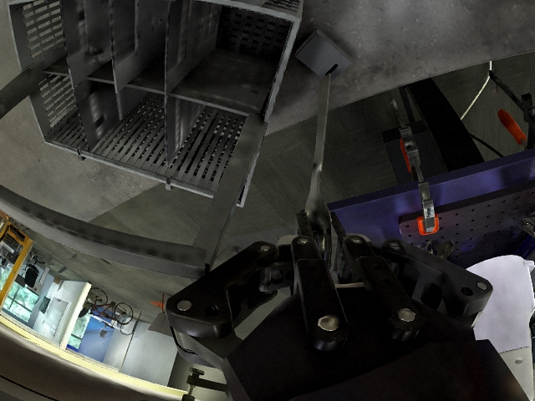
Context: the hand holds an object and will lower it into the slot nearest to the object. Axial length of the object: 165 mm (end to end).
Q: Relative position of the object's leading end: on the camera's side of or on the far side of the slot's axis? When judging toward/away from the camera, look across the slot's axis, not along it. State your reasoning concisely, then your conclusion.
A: Leading end at (324, 77), slot at (331, 69)
Gap along the axis ≈ 3.9 mm
Pushed straight in, it lands at (324, 75)
Its miss has a component of 6.2 px away from the camera
Scale that way ≈ 1.03 px/mm
Offset = 6.2 / 1.03 = 6.0 mm
=> far side

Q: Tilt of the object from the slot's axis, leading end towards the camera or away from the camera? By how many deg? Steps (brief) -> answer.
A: If it were straight, the object would be seen about 23° from end-on
It's seen about 41° from end-on
Its back end leans 41 - 23 = 18° away from the camera, so its leading end points towards the camera
=> 18° towards

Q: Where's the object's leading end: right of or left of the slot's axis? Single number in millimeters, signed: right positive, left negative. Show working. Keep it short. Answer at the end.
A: Leading end at (324, 77), slot at (331, 69)
Gap along the axis ≈ 3.9 mm
Pushed straight in, it lands at (324, 75)
Its miss has a component of 7.0 px left
Scale that way ≈ 1.15 px/mm
Offset = 7.0 / 1.15 = 6.1 mm
=> -6.1
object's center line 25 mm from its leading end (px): (324, 97)
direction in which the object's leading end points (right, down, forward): [0.14, -0.92, 0.37]
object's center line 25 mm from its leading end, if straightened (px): (324, 89)
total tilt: 18°
